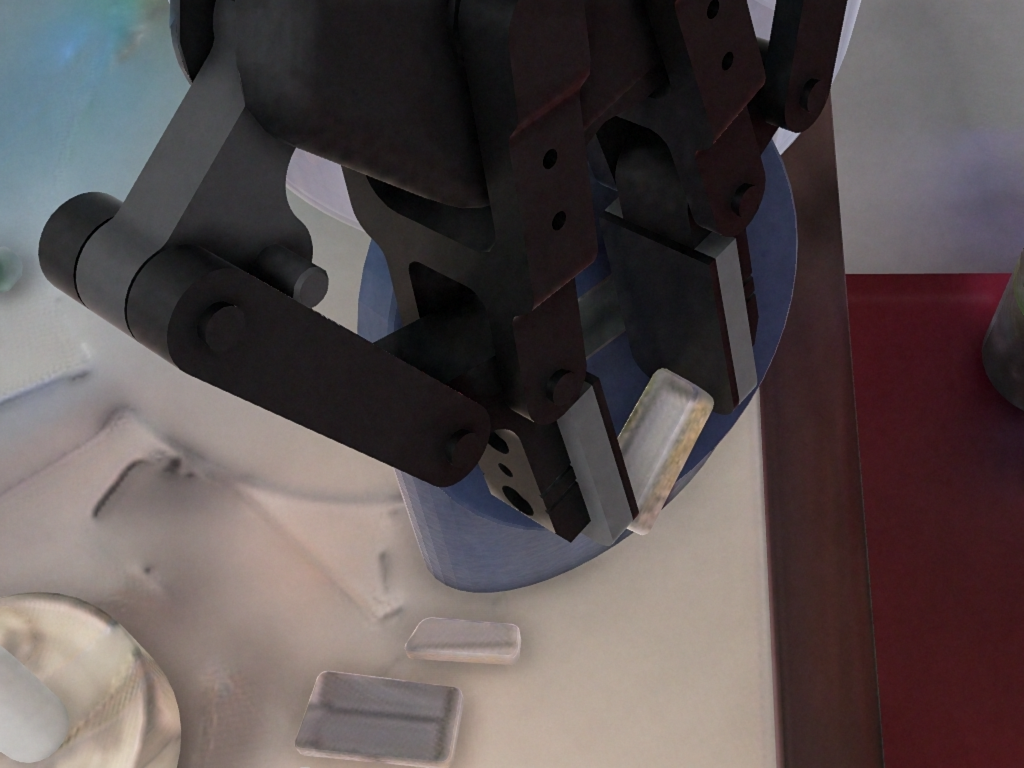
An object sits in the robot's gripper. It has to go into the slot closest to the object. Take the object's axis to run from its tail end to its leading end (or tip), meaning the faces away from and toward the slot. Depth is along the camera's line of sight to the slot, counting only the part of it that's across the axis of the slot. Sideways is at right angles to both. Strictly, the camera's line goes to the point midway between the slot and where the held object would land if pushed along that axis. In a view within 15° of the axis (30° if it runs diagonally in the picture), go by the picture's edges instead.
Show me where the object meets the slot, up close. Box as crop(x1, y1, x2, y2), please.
crop(340, 110, 900, 670)
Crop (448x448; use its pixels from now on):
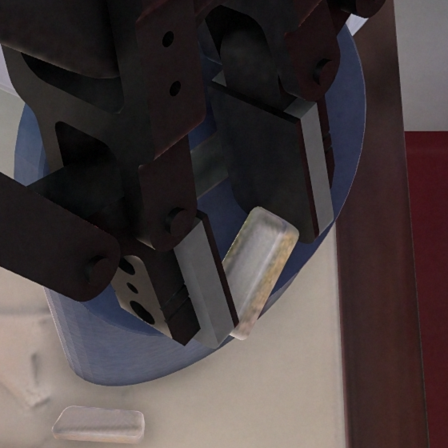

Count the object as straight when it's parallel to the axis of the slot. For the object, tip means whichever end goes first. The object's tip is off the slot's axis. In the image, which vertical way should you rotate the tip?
Up

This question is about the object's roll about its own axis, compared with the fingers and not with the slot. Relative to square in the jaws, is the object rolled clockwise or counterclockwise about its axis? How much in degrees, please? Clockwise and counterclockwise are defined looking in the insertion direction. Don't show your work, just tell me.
27° counterclockwise

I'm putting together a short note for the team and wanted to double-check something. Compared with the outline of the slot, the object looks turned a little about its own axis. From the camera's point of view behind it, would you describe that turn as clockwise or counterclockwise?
Counterclockwise

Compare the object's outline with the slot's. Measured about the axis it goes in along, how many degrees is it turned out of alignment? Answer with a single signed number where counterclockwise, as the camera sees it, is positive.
+28 degrees

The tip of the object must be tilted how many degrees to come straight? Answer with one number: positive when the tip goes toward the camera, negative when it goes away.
-9°

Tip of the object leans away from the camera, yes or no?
No
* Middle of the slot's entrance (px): (215, 159)
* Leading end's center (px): (228, 261)
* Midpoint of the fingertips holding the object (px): (233, 246)
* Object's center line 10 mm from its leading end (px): (263, 278)
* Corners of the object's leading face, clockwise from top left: (247, 205), (262, 214), (210, 316), (194, 309)
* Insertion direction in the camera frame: [-0.51, -0.36, 0.78]
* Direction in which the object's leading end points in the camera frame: [-0.67, -0.32, 0.67]
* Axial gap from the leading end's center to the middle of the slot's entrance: 17 mm
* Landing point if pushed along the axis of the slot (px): (184, 231)
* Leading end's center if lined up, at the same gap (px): (261, 185)
